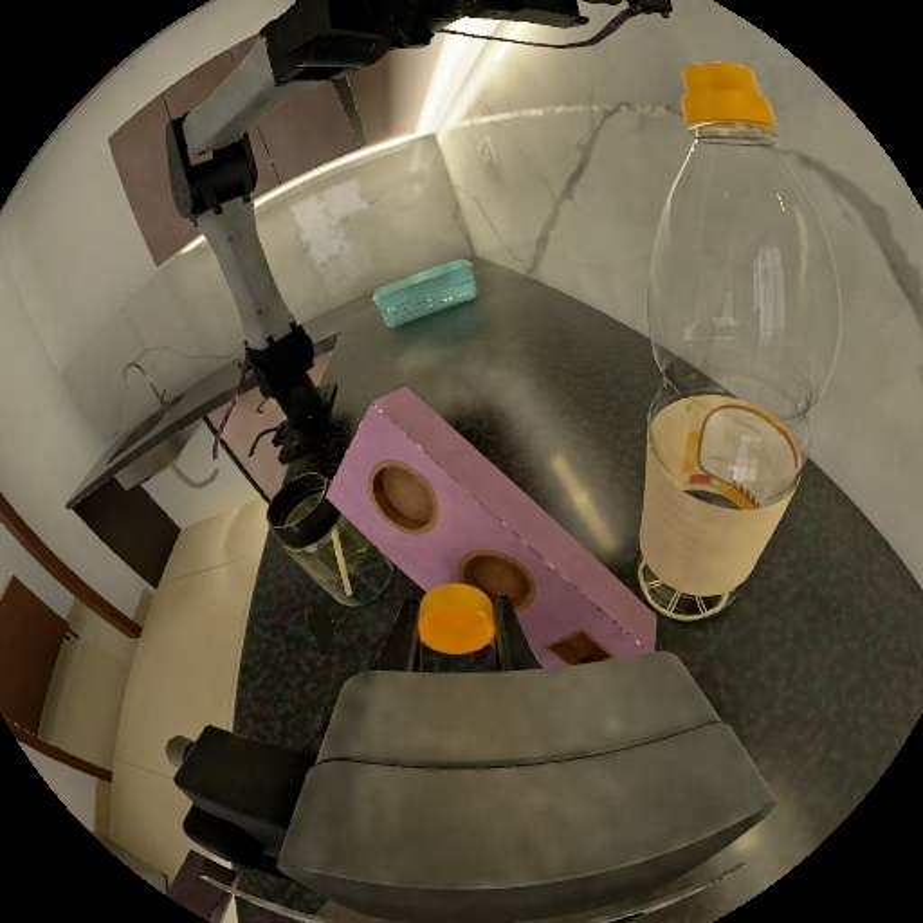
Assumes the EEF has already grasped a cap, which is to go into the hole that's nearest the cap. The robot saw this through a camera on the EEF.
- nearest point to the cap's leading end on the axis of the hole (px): (476, 615)
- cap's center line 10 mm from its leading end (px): (455, 626)
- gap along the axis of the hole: 20.1 mm
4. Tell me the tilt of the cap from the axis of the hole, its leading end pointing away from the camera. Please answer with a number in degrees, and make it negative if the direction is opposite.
12
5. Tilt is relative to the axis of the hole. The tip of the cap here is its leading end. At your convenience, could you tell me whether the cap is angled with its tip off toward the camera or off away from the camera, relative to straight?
Away
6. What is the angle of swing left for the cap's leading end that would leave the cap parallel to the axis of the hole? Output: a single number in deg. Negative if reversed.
-23
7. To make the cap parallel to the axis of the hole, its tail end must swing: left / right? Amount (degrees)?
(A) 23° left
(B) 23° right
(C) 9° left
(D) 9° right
A
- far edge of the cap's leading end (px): (446, 629)
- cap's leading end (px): (456, 607)
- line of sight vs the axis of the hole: 48°
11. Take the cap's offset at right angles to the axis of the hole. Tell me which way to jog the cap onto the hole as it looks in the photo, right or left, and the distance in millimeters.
Right, 8.6 millimeters
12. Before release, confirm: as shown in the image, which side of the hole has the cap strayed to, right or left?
Left
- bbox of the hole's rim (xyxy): [463, 554, 529, 608]
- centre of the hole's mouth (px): (495, 583)
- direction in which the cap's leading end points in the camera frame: [0.00, -0.39, 0.92]
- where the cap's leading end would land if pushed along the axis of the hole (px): (476, 576)
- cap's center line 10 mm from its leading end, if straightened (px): (444, 625)
